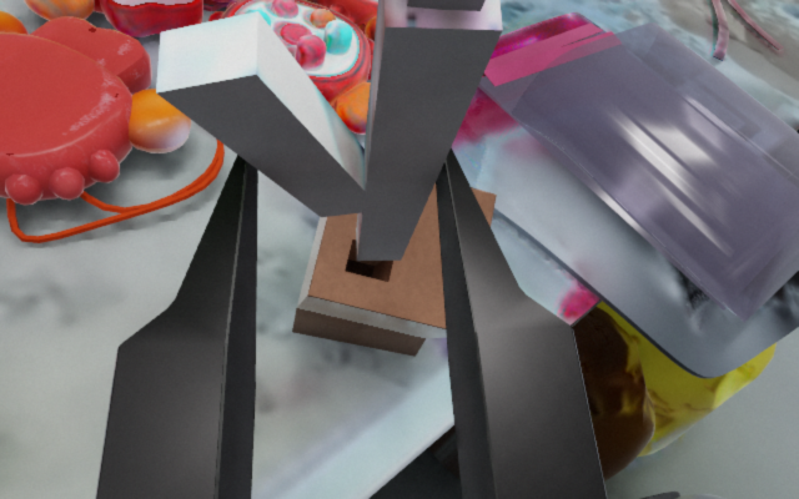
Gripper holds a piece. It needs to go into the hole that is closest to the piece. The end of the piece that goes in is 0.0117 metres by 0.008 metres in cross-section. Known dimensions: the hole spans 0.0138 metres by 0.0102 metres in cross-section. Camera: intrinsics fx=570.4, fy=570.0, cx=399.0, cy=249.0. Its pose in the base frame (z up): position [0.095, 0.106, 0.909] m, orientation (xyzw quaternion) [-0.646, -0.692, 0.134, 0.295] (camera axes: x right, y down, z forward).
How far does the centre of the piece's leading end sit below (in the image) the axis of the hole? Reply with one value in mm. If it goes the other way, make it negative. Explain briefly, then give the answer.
Leading end at (378, 245), hole at (370, 260)
Gap along the axis ≈ 32.0 mm
Pushed straight in, it lands at (357, 263)
Its miss has a component of 3.7 px toward the bottom of the picture
Scale that way ≈ 3.24 px/mm
Offset = 3.7 / 3.24 = 1.1 mm
Answer: 1.1
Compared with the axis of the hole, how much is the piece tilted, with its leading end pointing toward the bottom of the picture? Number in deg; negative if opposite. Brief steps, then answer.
Leading end at (378, 245)
50 mm back along its center line: (404, 167)
If it were straight, that would be at (439, 191)
The difference has a component of 23.1 px toward the top of the picture
At about 5.8 px/mm, that's 23.1 / 5.8 = 4.0 mm
Its tail end leans asin(4.0 / 50) = 5° that way, so its leading end points toward the bottom of the picture
Answer: 5
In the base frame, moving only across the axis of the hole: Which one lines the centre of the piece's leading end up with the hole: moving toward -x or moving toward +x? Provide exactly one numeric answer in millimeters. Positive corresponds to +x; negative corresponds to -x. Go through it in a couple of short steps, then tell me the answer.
Move to the right ≈ 4.1 mm, along [-0.09, 1.00, 0.02]
Move toward the bottom of the picture ≈ -1.1 mm, along [0.90, 0.09, -0.42]
x: 4.1 × -0.09 + -1.1 × 0.9 = -1.4 mm
Answer: -1.4
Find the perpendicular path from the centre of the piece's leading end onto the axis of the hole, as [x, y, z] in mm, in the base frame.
[-1.4, 4.0, 0.6]
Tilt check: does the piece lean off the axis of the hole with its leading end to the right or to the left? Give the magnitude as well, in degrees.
Right, 7°
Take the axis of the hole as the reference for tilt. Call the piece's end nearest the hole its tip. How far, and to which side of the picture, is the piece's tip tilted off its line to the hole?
7° to the right
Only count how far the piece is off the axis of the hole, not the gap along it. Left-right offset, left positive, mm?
4.1 mm
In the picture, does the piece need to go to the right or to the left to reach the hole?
It needs to go to the right.
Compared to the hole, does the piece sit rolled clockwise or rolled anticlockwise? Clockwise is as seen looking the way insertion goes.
Anticlockwise
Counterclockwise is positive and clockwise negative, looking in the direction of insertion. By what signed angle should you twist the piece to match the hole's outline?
-14°
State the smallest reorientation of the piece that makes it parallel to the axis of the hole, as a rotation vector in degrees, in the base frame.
[-7, 4, 3]
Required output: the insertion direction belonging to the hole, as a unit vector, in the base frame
[-0.42, -0.02, -0.91]
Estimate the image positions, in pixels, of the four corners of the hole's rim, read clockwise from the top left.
(352, 239), (395, 250), (388, 282), (344, 271)
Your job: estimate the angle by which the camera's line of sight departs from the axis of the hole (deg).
14°
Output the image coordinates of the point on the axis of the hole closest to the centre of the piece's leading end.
(394, 241)
